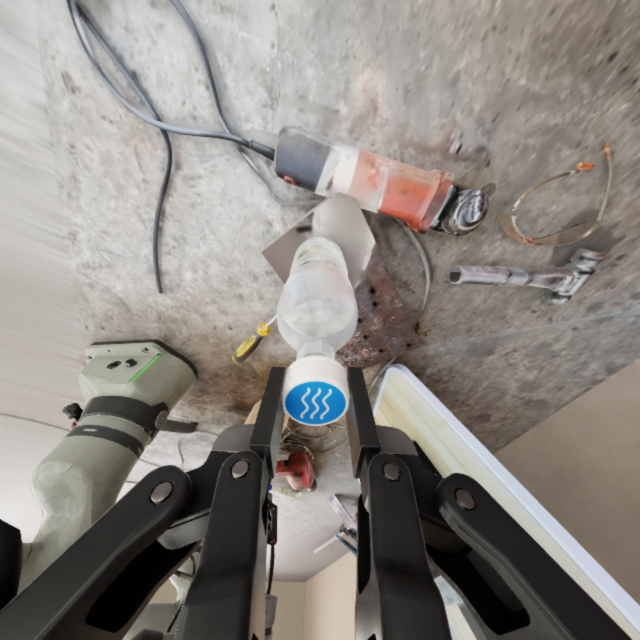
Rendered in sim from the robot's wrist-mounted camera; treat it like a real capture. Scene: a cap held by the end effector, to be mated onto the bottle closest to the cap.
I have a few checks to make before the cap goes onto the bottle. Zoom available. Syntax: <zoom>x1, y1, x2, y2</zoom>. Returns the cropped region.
<zoom>210, 250, 400, 440</zoom>
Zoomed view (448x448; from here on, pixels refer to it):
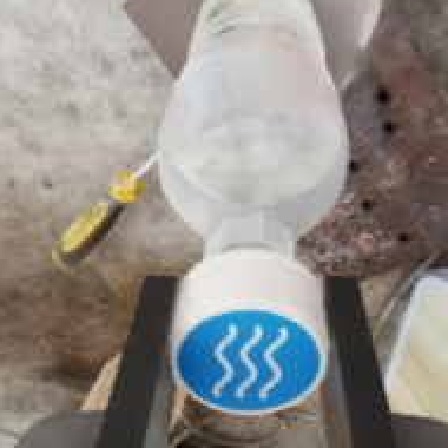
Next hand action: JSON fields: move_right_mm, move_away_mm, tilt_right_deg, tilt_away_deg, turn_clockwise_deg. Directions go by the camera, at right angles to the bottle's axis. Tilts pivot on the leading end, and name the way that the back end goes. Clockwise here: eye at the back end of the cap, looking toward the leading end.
{"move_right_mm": -0.3, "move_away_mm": 16.9, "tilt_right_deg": 0, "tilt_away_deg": 6, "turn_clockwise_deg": 0}
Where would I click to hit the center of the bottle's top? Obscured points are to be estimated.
(249, 271)
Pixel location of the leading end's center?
(250, 309)
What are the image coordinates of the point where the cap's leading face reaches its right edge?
(325, 310)
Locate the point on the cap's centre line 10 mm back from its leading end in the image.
(249, 346)
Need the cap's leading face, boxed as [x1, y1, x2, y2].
[174, 248, 325, 362]
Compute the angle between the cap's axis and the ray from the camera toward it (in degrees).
43 degrees
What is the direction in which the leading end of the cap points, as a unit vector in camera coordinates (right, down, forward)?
[0.00, -0.46, 0.89]
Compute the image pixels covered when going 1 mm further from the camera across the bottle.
2.6
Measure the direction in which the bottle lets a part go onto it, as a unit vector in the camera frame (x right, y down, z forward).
[0.00, -0.55, 0.83]
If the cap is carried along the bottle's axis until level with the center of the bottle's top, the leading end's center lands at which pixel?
(251, 224)
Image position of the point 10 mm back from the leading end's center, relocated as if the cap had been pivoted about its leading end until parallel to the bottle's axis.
(249, 350)
